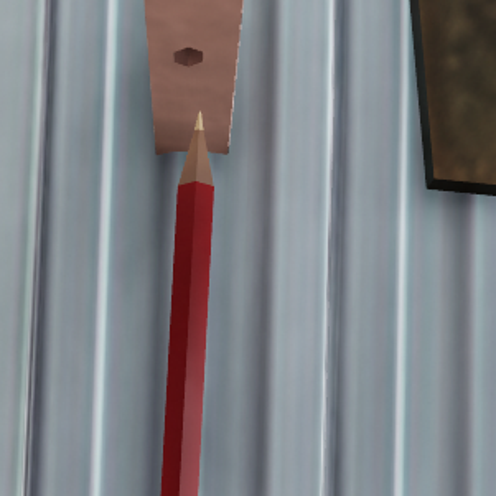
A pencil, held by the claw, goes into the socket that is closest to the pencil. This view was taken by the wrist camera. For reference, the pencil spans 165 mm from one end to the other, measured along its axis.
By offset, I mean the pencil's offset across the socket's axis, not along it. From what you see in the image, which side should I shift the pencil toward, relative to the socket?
The left

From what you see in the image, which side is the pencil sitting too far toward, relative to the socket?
The right

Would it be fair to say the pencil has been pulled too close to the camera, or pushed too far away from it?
pulled

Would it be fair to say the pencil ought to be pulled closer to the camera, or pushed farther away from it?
pushed
